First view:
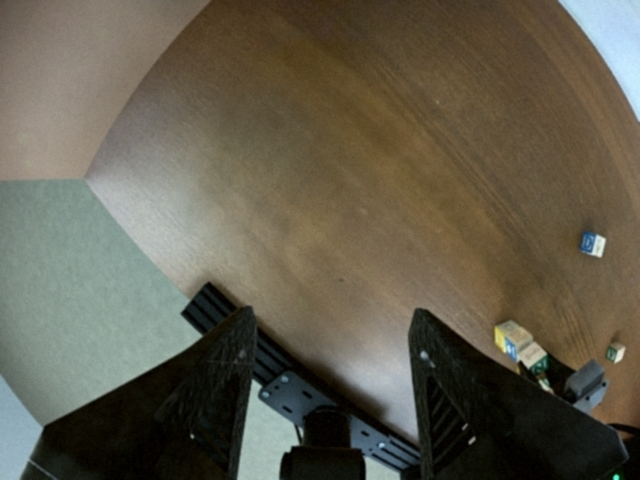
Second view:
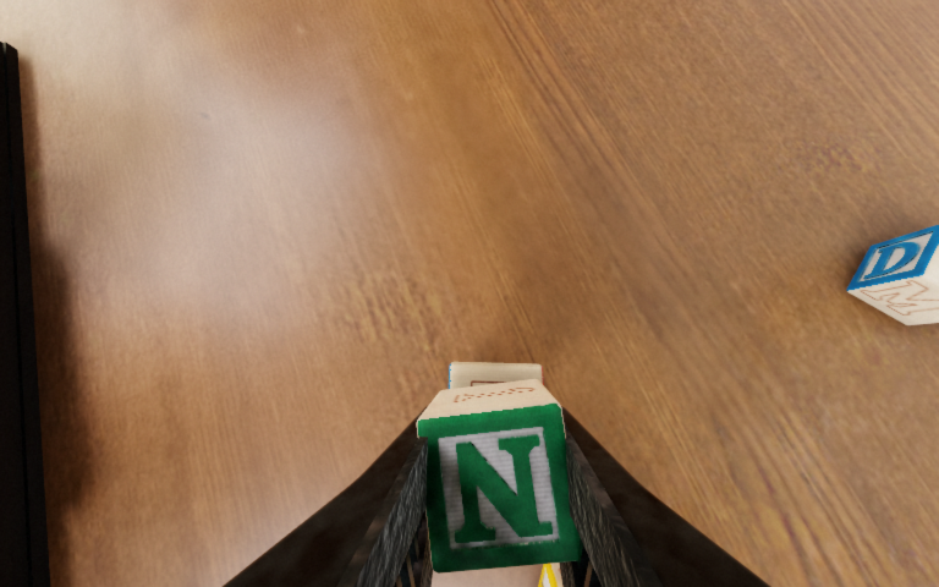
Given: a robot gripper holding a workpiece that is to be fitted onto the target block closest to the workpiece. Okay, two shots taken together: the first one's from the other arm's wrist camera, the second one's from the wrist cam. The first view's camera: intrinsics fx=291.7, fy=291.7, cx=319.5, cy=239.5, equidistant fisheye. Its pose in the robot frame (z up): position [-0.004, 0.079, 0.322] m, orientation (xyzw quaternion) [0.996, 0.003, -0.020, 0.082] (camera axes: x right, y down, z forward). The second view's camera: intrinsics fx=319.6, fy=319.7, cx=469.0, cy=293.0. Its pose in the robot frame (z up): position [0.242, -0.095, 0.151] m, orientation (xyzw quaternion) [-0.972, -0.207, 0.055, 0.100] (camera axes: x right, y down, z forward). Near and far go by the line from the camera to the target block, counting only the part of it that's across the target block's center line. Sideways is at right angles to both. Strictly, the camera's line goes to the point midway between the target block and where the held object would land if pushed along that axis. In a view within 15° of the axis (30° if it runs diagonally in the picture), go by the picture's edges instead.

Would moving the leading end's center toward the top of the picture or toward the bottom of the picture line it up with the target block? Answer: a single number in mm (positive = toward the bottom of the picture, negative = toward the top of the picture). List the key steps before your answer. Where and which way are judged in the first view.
Leading end at (527,354), target block at (524,349)
Gap along the axis ≈ 4.6 mm
Pushed straight on, it lands at (525,352)
Its miss has a component of 2.3 px toward the bottom of the picture
Scale that way ≈ 0.77 px/mm
Offset = 2.3 / 0.77 = 3.0 mm
Answer: -3.0
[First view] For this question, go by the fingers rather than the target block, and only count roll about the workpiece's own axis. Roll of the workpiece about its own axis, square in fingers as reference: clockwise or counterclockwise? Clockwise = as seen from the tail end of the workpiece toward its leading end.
counterclockwise
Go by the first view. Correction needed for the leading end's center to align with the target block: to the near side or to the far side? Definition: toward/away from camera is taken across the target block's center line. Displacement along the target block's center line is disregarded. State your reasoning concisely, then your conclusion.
Leading end at (527,354), target block at (524,349)
Gap along the axis ≈ 4.6 mm
Pushed straight on, it lands at (525,352)
Its miss has a component of 2.3 px to the far side
Scale that way ≈ 0.46 px/mm
Offset = 2.3 / 0.46 = 5.0 mm
Answer: near side
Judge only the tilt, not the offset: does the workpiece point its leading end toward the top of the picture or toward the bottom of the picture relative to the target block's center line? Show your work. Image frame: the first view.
Leading end at (527,354)
30 mm back along its center line: (539,367)
If it were straight, that would be at (539,365)
The difference has a component of 1.5 px toward the bottom of the picture
At about 0.82 px/mm, that's 1.5 / 0.82 = 1.8 mm
Its tail end leans asin(1.8 / 30) = 3° that way, so its leading end points toward the top of the picture
Answer: up
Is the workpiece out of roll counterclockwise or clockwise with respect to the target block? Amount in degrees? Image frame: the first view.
counterclockwise, 8°
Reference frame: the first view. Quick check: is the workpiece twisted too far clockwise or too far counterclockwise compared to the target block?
counterclockwise
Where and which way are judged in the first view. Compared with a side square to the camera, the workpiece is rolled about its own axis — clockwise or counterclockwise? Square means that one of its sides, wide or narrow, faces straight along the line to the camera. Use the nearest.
clockwise
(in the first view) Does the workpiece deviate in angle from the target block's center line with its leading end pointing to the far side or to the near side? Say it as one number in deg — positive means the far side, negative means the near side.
-6
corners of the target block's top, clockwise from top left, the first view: (514,346), (533,335), (534,352), (516,363)
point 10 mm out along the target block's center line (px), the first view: (528,353)
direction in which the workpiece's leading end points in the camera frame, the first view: [-0.01, -0.27, 0.96]
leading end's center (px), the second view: (495,436)
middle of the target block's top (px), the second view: (495,412)
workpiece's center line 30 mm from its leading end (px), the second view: (497,488)
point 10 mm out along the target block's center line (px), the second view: (495,418)
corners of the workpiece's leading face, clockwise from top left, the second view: (438,389), (539,377), (555,485), (450,496)
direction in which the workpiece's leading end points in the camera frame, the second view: [0.07, 0.10, 0.99]
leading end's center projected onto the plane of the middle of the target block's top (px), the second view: (495,433)
